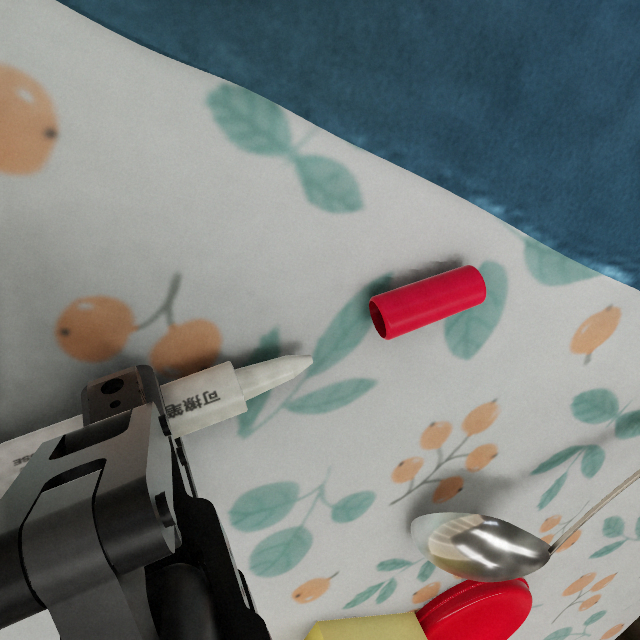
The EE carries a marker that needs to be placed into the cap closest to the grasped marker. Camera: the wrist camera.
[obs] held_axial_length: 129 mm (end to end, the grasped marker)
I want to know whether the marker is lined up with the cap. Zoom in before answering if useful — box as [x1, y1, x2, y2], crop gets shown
[210, 220, 440, 450]
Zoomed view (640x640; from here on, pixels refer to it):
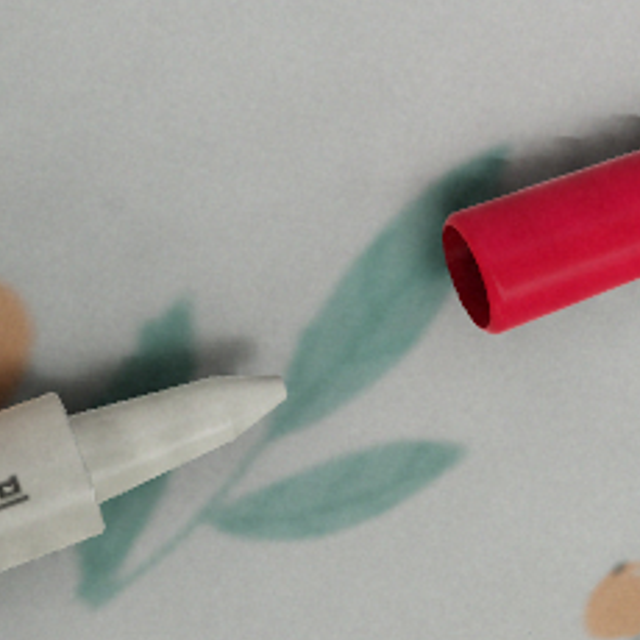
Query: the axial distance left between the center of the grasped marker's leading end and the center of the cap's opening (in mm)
25
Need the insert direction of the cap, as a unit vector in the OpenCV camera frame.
[0.93, -0.33, 0.18]
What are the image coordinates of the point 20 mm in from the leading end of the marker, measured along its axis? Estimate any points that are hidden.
(128, 443)
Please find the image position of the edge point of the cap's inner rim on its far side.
(452, 282)
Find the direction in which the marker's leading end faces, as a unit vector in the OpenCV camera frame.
[0.92, -0.33, 0.22]
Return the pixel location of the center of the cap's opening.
(466, 276)
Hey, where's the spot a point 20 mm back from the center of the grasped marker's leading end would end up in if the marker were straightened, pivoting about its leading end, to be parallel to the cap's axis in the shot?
(127, 443)
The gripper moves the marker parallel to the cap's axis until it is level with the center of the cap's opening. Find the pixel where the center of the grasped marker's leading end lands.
(465, 318)
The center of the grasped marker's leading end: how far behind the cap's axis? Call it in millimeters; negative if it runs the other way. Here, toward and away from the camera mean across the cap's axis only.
7
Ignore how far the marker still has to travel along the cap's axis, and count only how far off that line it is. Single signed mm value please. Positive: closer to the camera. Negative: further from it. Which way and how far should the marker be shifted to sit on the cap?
7
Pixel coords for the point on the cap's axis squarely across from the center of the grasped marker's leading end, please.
(277, 346)
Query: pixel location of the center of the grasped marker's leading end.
(283, 385)
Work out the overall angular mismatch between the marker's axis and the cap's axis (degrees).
3
